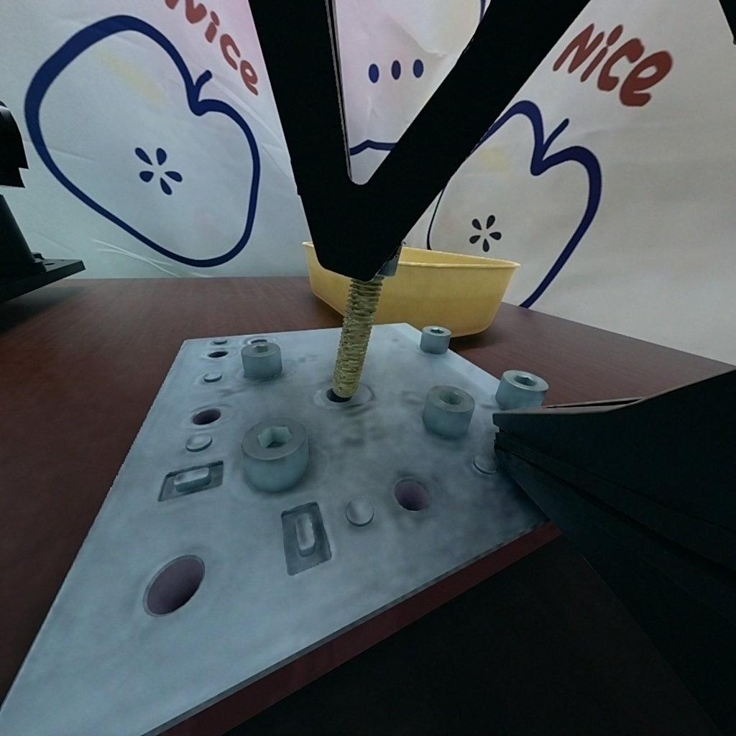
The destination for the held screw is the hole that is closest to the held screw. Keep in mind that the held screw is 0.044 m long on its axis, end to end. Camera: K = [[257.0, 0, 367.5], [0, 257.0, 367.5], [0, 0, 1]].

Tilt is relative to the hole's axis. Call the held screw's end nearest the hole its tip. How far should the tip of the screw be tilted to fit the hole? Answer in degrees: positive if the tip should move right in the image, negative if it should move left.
+9°
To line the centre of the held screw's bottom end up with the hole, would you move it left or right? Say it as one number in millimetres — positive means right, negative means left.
-1.3
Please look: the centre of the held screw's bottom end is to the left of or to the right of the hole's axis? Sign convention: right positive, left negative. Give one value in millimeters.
1.3
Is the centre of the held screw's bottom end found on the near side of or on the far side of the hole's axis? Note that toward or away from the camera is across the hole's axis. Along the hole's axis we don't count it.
Near side
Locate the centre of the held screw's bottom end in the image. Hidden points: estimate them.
[343, 392]
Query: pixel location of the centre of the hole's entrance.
[339, 394]
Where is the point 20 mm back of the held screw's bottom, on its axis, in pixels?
[356, 330]
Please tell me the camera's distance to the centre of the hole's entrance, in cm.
8.1 cm
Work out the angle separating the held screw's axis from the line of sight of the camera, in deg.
56
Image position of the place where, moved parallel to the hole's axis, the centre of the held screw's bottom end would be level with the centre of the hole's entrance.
[343, 398]
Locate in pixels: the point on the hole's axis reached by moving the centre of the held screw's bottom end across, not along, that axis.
[339, 388]
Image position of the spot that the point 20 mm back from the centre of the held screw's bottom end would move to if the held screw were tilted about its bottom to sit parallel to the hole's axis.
[345, 329]
